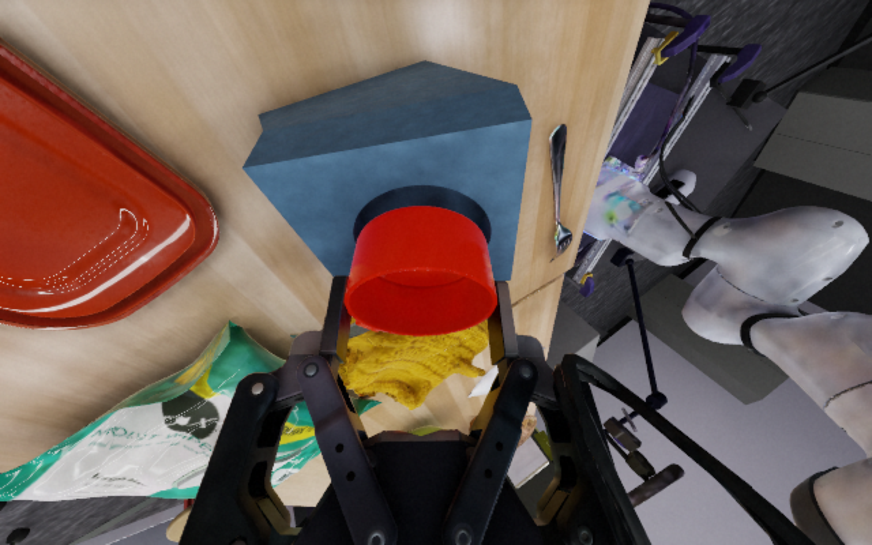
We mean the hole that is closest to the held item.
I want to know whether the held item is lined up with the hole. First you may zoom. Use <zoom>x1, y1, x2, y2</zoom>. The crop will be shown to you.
<zoom>310, 140, 570, 400</zoom>
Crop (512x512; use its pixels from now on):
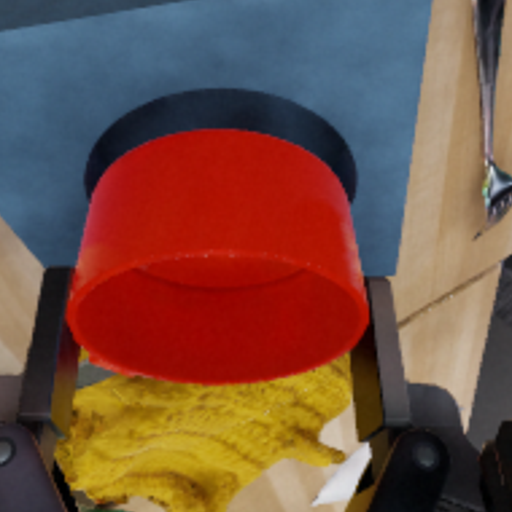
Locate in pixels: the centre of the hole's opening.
(222,197)
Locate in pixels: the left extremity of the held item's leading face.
(94,218)
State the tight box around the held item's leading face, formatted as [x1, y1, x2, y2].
[92, 125, 346, 282]
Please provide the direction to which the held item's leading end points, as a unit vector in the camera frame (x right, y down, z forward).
[-0.02, -0.84, 0.55]
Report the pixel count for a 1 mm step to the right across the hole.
3.6
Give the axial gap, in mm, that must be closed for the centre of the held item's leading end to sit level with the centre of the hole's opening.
4 mm
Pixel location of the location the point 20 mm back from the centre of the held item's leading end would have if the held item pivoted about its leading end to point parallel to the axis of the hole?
(222,278)
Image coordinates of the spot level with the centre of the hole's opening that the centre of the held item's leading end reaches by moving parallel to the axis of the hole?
(221,206)
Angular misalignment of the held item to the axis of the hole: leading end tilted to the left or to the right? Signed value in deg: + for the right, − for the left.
1
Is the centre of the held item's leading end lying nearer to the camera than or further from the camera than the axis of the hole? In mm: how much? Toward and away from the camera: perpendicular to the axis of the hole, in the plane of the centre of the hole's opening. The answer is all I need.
further, 4 mm
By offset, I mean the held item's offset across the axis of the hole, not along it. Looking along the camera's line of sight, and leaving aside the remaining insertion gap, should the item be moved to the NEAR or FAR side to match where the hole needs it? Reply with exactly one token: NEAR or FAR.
NEAR
